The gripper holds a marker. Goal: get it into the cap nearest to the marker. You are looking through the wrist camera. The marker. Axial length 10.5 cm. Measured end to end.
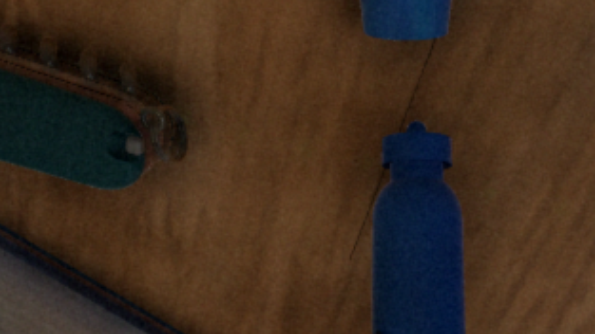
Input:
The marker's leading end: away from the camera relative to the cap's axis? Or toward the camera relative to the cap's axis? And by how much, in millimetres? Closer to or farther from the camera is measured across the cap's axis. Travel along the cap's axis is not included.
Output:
6.7 mm toward
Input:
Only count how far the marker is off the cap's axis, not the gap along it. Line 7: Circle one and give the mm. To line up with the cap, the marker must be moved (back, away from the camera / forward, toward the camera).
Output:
Back, away from the camera, 6.7 mm
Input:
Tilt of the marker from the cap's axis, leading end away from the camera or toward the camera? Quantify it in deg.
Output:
32° away
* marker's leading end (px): (416,120)
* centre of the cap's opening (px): (406,32)
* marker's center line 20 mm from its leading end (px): (417,229)
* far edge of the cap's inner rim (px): (406,25)
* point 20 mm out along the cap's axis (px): (406,139)
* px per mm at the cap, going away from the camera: 1.0
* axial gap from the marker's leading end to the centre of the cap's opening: 14.1 mm
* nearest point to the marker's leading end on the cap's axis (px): (406,109)
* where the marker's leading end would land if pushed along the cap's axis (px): (416,39)
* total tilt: 32°
